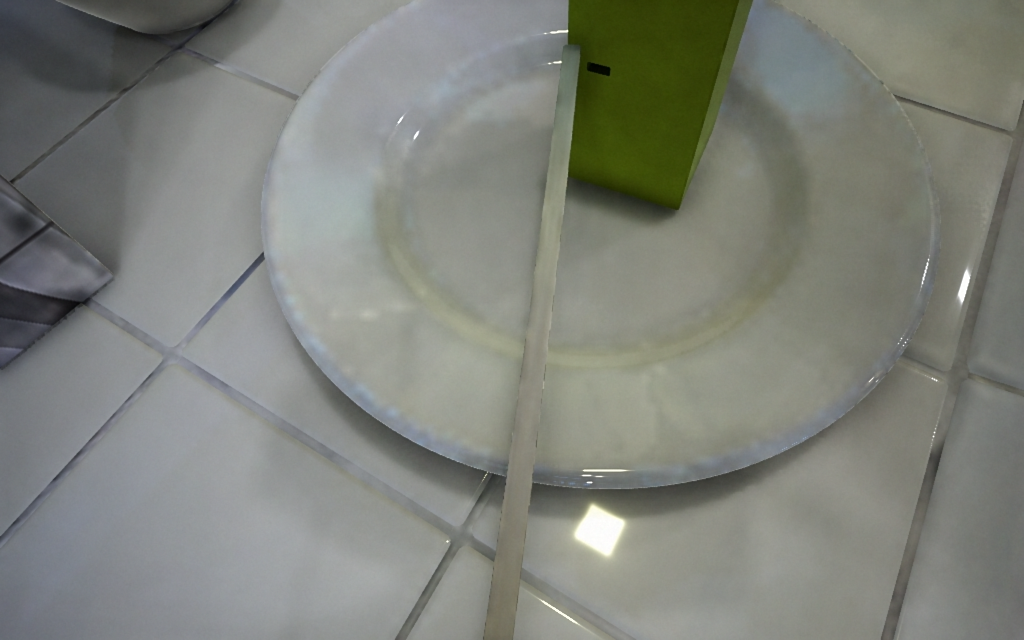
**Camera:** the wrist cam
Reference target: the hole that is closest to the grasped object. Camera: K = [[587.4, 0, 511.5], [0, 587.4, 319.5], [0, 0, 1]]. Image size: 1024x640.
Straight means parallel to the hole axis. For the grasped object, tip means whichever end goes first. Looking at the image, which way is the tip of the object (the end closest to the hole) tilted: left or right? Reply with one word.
left

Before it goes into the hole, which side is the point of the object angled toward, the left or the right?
It's angled toward the left.

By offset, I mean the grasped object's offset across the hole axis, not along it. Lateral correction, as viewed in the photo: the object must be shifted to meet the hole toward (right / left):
Right

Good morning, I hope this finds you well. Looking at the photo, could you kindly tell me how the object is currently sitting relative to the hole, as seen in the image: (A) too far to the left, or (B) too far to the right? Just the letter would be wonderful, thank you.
A

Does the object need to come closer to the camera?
No.

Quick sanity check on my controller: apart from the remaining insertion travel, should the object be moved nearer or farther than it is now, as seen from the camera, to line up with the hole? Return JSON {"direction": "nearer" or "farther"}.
{"direction": "farther"}
